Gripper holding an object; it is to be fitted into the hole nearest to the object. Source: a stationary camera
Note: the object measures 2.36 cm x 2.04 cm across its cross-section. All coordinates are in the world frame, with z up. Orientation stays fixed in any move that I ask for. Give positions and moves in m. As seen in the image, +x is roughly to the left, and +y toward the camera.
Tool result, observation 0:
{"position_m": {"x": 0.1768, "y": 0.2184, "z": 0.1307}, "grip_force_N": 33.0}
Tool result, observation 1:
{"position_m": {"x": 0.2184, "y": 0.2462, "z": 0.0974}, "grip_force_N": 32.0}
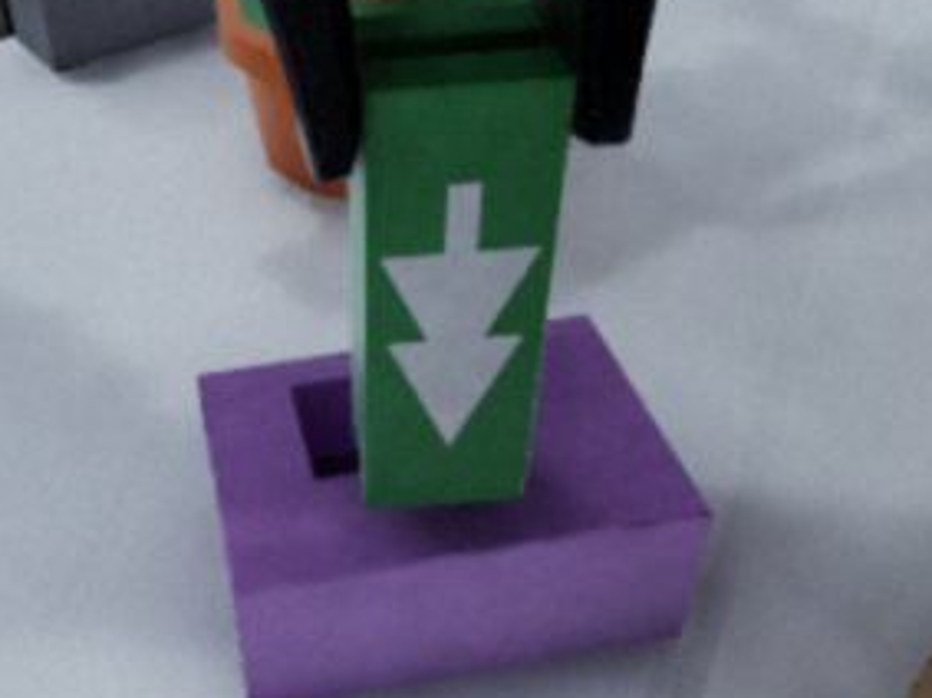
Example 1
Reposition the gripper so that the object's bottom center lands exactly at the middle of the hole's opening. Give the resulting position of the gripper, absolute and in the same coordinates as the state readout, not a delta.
{"x": 0.2287, "y": 0.2317, "z": 0.0909}
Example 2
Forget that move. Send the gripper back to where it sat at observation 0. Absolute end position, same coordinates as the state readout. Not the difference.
{"x": 0.1768, "y": 0.2184, "z": 0.1307}
